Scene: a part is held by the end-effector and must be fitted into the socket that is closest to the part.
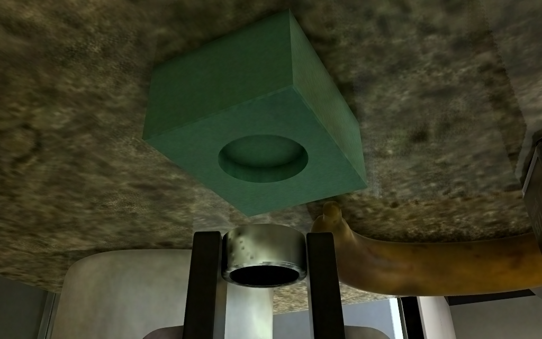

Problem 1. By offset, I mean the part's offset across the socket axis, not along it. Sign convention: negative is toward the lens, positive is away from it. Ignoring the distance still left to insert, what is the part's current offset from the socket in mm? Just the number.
-4.5
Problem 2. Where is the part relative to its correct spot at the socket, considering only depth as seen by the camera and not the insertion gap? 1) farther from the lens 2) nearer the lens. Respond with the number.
2
